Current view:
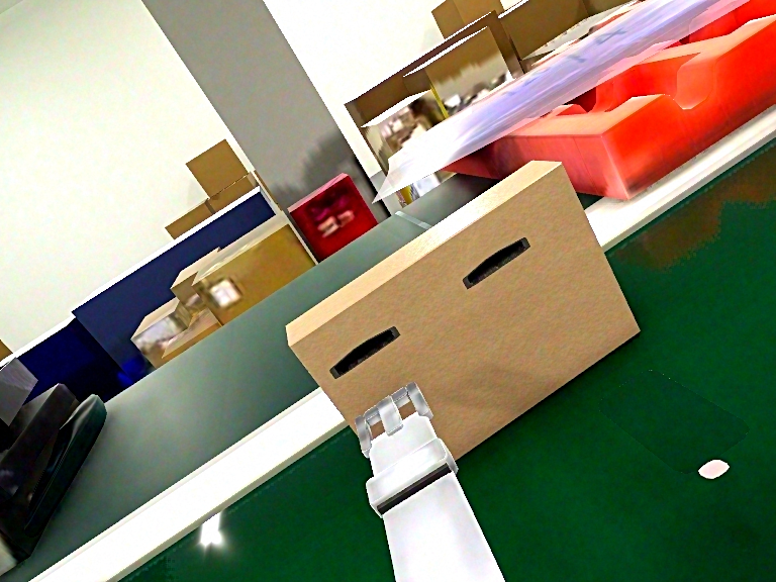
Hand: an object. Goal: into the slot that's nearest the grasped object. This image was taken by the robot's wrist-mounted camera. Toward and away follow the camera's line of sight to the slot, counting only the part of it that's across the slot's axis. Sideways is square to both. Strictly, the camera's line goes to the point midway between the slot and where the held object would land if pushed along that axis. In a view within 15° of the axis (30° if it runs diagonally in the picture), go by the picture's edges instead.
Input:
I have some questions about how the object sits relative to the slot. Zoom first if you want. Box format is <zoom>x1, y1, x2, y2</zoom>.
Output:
<zoom>220, 222, 580, 582</zoom>
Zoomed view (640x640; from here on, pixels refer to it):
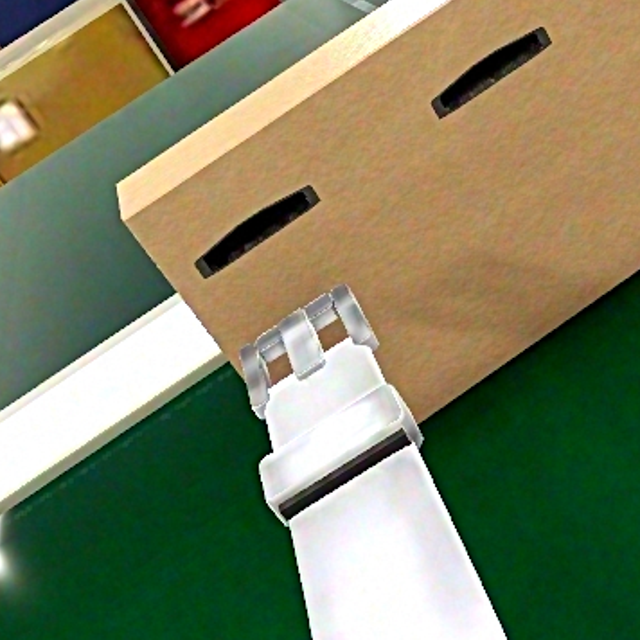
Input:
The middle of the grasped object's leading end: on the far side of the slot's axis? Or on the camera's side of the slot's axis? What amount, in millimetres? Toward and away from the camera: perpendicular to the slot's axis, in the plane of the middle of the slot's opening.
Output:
5 mm to the far side
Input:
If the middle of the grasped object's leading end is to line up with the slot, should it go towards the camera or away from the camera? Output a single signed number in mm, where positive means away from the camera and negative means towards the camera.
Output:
-5
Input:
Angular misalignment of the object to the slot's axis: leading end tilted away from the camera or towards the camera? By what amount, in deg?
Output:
0 degrees
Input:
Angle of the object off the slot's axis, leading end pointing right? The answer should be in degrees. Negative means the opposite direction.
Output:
6
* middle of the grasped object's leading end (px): (294, 317)
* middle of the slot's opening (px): (255, 229)
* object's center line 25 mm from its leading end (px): (319, 407)
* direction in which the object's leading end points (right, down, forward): [-0.14, -0.30, 0.94]
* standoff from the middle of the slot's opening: 28 mm
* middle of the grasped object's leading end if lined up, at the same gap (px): (288, 291)
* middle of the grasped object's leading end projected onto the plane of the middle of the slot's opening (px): (261, 252)
